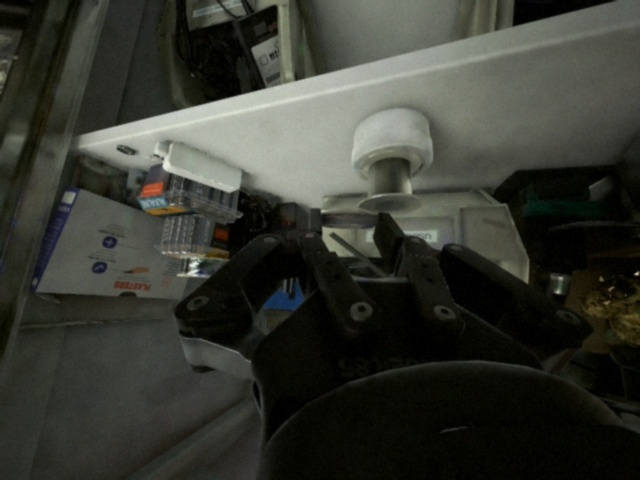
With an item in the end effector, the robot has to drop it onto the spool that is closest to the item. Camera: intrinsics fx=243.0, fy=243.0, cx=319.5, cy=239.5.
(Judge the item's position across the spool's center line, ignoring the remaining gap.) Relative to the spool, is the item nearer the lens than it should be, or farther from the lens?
Nearer

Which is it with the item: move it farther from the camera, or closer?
Move it farther from the camera, 8 mm.

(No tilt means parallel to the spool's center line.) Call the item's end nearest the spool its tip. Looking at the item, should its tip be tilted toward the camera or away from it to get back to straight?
away

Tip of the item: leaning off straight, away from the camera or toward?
Toward

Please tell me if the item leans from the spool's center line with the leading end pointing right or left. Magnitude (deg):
Right, 0.4°

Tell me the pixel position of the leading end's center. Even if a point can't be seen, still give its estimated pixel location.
(348, 210)

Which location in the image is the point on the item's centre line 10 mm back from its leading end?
(347, 225)

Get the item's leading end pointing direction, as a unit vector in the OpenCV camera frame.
[0.03, -1.00, 0.04]

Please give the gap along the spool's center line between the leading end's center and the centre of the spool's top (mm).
6 mm

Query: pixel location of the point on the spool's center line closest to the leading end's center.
(389, 214)

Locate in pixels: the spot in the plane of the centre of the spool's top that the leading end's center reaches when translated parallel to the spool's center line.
(348, 203)
